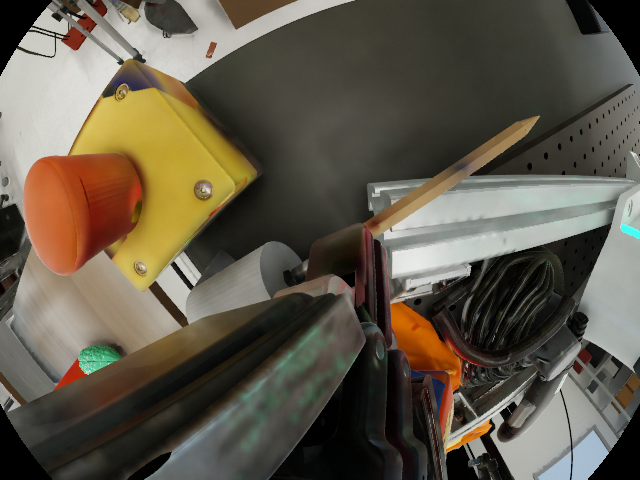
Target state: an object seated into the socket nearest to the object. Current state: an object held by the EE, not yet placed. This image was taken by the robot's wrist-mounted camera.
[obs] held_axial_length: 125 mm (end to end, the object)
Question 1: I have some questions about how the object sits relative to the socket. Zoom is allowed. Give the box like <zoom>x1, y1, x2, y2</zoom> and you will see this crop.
<zoom>260, 230, 360, 330</zoom>
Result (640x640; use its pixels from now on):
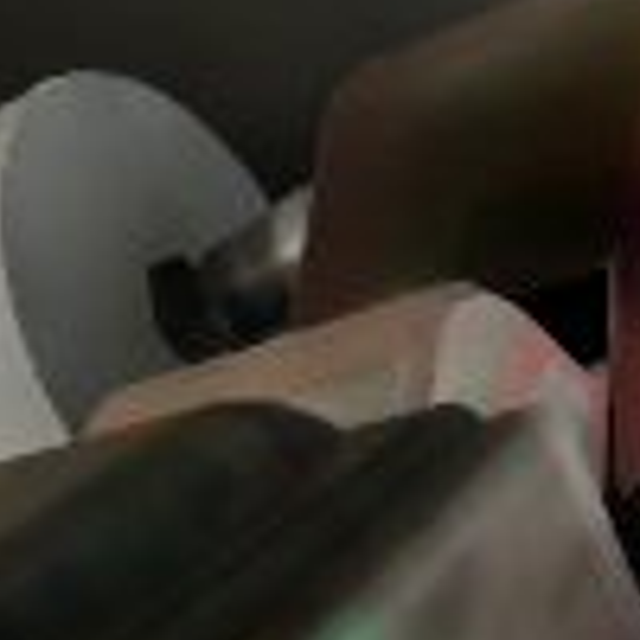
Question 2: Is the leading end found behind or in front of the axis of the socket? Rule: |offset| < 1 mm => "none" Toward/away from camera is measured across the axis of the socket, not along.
behind
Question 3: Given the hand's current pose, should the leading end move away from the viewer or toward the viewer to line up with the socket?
toward
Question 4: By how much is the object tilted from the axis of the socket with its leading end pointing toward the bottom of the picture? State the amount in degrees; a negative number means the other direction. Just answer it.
+6
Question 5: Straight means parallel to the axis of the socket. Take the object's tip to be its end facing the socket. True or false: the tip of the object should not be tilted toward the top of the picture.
False
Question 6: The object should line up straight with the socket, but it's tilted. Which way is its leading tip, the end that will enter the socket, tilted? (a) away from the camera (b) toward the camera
b
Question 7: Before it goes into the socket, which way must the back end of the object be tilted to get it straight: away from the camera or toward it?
The back end must be tilted 8° toward the camera.
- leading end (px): (226, 302)
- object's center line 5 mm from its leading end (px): (292, 261)
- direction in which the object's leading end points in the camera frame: [-0.81, 0.53, 0.23]
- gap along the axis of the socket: 0.15 cm
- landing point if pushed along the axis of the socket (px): (207, 311)
